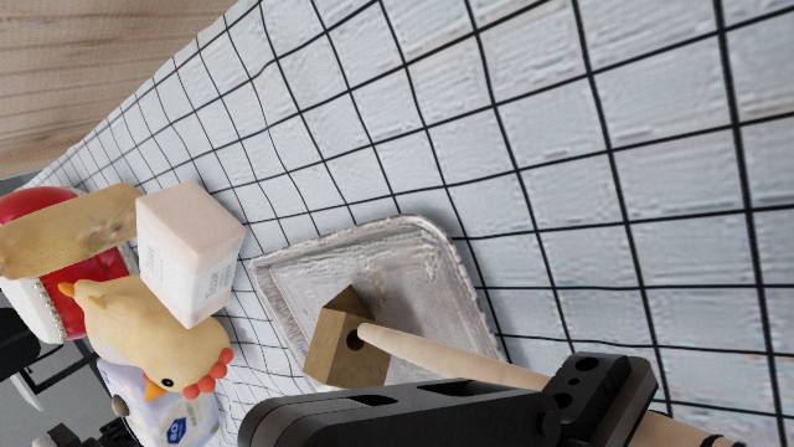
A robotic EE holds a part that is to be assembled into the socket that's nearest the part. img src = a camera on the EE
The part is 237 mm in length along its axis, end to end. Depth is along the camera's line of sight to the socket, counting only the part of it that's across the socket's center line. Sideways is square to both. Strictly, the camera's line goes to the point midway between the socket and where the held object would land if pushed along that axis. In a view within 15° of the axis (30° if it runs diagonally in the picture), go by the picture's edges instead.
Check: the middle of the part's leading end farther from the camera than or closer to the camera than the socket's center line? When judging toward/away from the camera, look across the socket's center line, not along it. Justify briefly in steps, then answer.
Leading end at [364, 331], socket at [356, 339]
Gap along the axis ≈ 14.0 mm
Pushed straight in, it lands at [355, 328]
Its miss has a component of 4.0 px closer to the camera
Scale that way ≈ 1.22 px/mm
Offset = 4.0 / 1.22 = 3.3 mm
So: closer
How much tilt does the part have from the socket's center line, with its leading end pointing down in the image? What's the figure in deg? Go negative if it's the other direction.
-2
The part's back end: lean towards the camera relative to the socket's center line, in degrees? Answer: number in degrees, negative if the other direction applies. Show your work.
Leading end at [364, 331]
50 mm back along its center line: [396, 342]
If it were straight, that would be at [404, 341]
The difference has a component of 7.7 px closer to the camera
At about 1.4 px/mm, that's 7.7 / 1.4 = 5.5 mm
Its back end leans asin(5.5 / 50) = 6° that way, so its leading end points farther from the camera
So: 6
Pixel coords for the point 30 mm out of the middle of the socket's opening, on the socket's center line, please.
[377, 346]
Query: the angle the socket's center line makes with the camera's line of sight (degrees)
29
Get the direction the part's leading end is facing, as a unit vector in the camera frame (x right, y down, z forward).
[-0.44, 0.09, 0.89]
